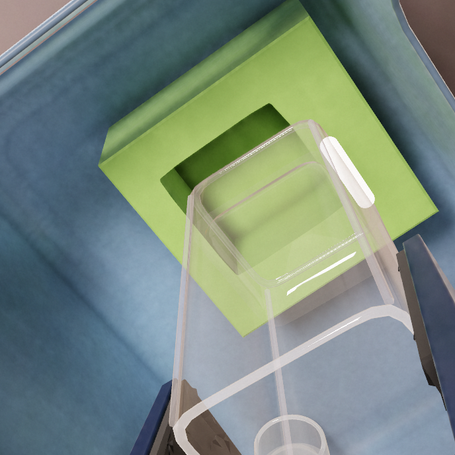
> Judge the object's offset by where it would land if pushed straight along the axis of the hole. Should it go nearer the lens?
No
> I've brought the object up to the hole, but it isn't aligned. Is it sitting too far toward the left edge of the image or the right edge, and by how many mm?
The right edge, 9 mm
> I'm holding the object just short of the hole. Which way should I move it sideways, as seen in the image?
Left.
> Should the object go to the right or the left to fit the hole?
It should go to the left.
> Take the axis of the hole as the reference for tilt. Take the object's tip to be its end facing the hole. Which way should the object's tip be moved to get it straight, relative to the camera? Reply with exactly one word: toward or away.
away
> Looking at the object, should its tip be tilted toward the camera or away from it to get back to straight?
away
